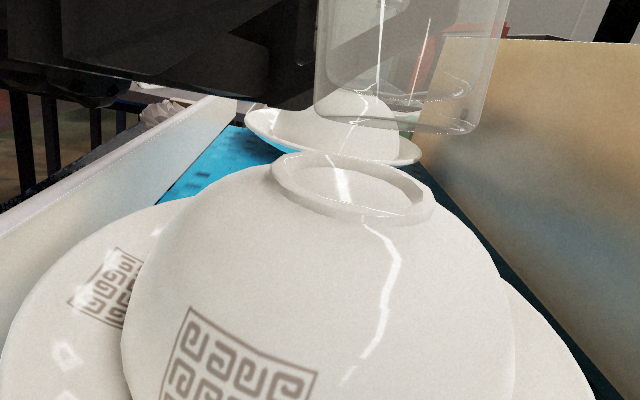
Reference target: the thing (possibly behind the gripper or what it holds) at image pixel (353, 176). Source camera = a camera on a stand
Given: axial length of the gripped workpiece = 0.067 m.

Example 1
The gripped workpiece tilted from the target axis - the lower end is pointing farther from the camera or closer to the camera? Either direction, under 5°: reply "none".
closer

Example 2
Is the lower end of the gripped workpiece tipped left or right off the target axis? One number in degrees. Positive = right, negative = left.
6

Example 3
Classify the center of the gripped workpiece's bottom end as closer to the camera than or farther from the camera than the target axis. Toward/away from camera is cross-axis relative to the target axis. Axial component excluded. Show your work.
Lower end at [391, 126], target at [353, 176]
Gap along the axis ≈ 15.9 mm
Pushed straight on, it lands at [375, 184]
Its miss has a component of 1.9 px closer to the camera
Scale that way ≈ 1.14 px/mm
Offset = 1.9 / 1.14 = 1.7 mm
=> closer

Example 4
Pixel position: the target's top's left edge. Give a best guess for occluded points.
[273, 156]

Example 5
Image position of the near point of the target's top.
[342, 207]

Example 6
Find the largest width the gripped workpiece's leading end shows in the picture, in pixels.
161 px

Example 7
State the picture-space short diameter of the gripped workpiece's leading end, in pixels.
10 px

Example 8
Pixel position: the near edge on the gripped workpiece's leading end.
[393, 120]

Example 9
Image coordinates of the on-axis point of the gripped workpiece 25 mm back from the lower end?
[406, 22]

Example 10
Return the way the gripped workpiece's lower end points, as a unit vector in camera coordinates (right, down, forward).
[-0.12, 0.98, 0.15]

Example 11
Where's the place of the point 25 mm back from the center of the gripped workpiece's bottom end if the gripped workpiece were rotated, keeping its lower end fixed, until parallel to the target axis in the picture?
[419, 19]
